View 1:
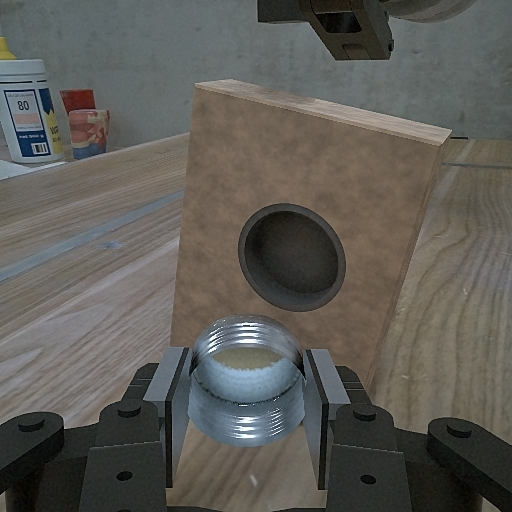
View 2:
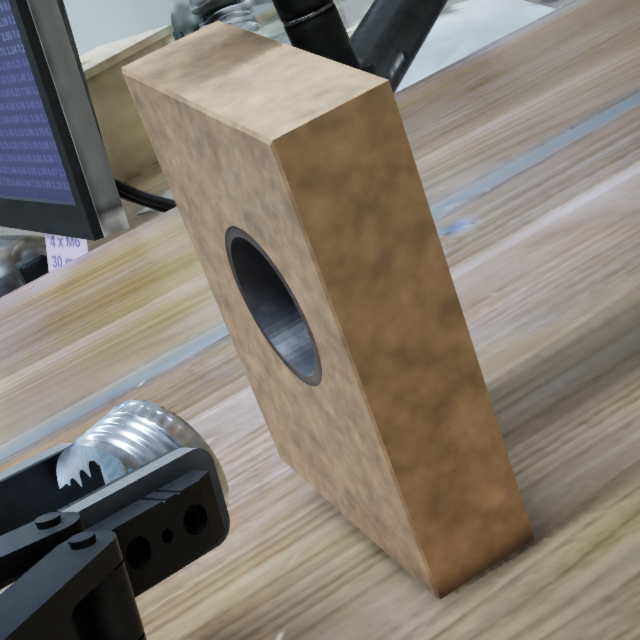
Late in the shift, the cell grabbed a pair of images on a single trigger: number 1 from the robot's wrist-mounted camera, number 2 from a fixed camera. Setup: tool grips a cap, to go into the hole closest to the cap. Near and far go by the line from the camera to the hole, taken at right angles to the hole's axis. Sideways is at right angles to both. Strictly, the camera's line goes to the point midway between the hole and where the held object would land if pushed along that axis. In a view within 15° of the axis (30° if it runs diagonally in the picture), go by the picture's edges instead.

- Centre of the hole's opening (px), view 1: (289, 259)
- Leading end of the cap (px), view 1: (247, 360)
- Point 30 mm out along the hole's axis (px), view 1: (253, 292)
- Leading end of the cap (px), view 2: (169, 461)
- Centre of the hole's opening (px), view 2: (272, 307)
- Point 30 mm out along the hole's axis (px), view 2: (160, 369)
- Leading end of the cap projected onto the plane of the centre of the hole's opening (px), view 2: (307, 381)
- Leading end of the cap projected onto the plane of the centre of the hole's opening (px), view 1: (291, 309)

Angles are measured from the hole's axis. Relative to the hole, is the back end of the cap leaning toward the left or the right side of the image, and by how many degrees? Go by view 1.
Toward the right side, 22 degrees

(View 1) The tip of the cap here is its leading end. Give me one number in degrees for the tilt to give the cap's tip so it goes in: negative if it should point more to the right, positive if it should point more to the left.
-22°

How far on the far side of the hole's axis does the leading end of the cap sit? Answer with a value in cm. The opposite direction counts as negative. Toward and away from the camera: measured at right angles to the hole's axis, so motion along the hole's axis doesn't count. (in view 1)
1.53

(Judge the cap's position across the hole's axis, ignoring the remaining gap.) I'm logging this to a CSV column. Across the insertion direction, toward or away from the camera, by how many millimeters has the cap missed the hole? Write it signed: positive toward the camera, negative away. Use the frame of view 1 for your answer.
-15.3

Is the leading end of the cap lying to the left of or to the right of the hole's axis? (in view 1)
Right

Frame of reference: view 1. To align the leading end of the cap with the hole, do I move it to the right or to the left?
Left
